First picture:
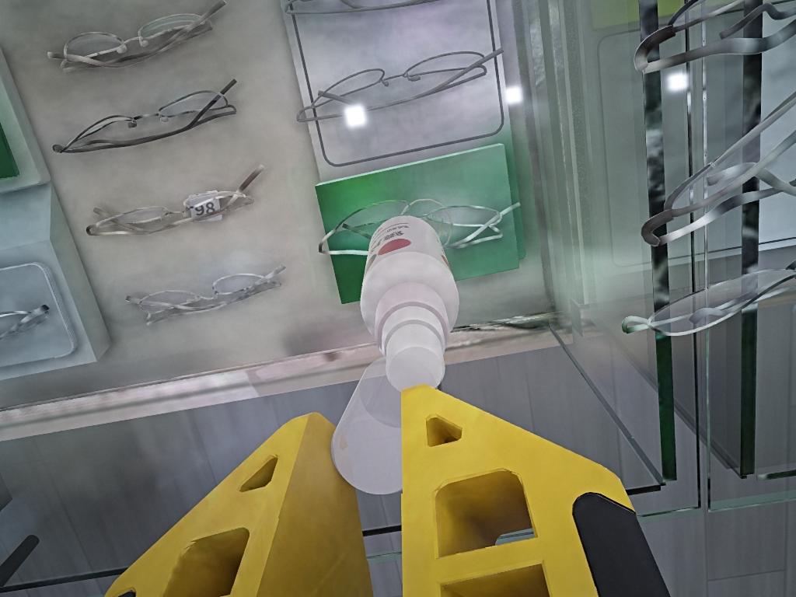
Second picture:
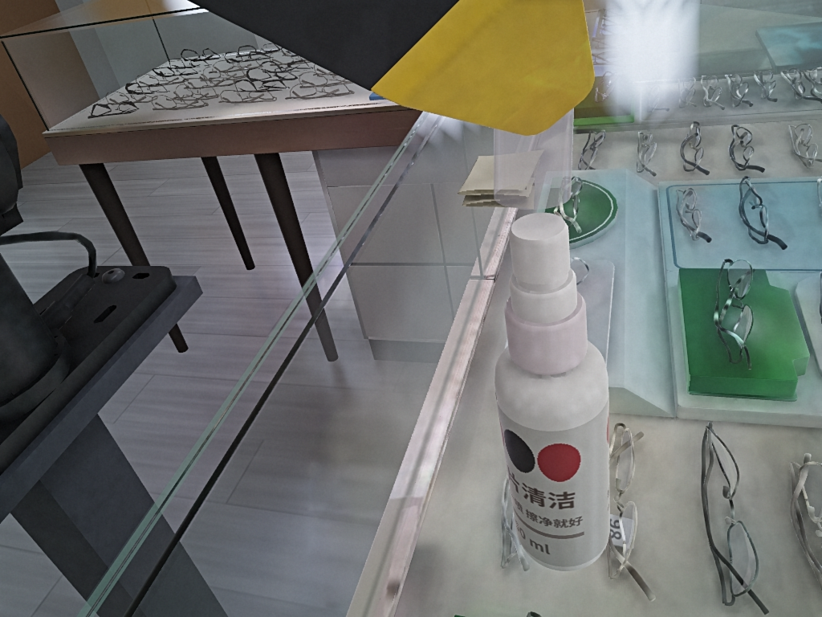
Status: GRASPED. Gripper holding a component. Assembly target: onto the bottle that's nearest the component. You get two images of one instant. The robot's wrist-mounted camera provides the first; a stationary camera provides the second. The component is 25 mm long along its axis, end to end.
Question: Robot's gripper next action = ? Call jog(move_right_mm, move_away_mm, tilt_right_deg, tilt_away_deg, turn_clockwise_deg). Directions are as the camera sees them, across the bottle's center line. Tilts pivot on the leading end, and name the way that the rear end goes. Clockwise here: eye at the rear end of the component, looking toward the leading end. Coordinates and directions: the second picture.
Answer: jog(0.8, -4.1, -5, -7, 0)
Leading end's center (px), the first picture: [398, 392]
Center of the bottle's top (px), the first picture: [415, 371]
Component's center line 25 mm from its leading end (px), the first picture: [375, 457]
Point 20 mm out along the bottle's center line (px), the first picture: [417, 420]
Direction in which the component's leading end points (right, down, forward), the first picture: [0.15, -0.27, 0.95]
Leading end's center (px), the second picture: [532, 195]
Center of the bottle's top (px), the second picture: [538, 225]
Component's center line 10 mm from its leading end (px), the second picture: [532, 150]
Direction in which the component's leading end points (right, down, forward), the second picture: [0.08, 0.87, 0.49]
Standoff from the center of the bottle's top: 5.1 mm
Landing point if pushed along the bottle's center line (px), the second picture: [533, 216]
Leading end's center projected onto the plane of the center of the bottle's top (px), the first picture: [398, 380]
